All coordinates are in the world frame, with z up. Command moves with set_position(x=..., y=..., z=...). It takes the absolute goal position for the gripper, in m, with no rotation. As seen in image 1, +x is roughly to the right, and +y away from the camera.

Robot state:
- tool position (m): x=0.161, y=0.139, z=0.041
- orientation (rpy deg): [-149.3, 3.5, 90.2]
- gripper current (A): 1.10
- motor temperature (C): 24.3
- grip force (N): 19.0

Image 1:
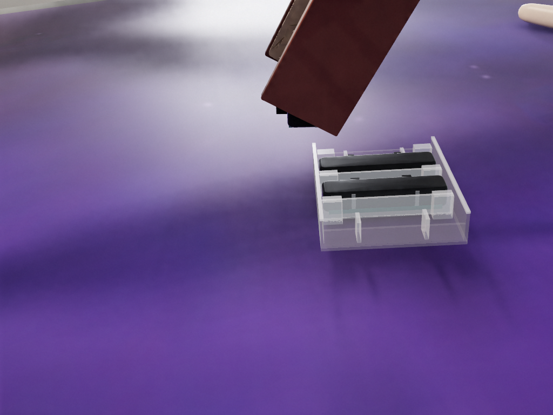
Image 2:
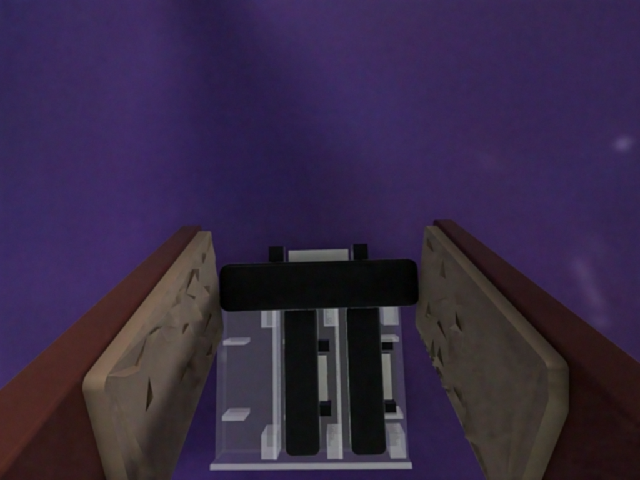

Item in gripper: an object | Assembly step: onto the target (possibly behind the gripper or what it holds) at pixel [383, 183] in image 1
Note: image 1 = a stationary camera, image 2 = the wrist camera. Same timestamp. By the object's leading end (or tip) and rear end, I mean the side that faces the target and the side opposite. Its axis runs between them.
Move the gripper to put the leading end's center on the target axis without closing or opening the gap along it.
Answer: set_position(x=0.187, y=0.132, z=0.041)
